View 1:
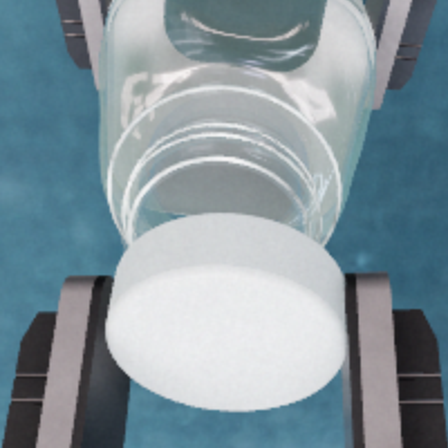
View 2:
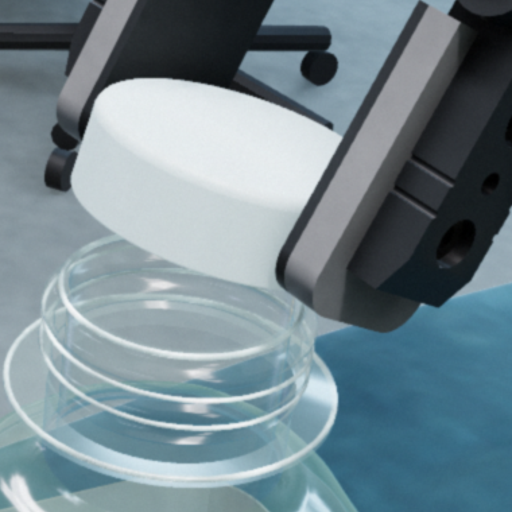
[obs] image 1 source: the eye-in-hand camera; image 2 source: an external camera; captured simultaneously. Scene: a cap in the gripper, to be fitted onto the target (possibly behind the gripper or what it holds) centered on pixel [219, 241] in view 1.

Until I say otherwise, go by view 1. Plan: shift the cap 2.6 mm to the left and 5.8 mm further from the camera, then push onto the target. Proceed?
Not yet. That move goes the wrong way. Swing the cap's back end 12.1° nearer to the camera, pivoting on its leading end. Shift the cap 2.6 mm to the left and 5.8 mm nearer to the camera. Then push it straight on.
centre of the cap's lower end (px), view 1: (230, 296)
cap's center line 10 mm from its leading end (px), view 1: (226, 344)
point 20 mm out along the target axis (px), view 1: (212, 315)
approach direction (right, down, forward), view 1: [0.02, -0.64, 0.77]
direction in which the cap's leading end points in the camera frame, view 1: [0.05, -0.79, 0.62]
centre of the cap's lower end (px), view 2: (217, 219)
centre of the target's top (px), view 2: (182, 288)
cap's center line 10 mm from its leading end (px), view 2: (240, 148)
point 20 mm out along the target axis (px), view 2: (199, 147)
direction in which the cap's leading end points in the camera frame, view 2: [-0.30, 0.88, 0.36]
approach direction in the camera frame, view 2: [-0.12, 0.87, 0.47]
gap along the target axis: 7.8 mm
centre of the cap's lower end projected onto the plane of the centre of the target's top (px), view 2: (210, 271)
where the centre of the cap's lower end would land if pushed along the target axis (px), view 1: (232, 269)
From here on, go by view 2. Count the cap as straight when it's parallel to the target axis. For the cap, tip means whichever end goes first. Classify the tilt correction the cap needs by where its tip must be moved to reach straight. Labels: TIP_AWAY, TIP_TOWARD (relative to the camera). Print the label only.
TIP_AWAY
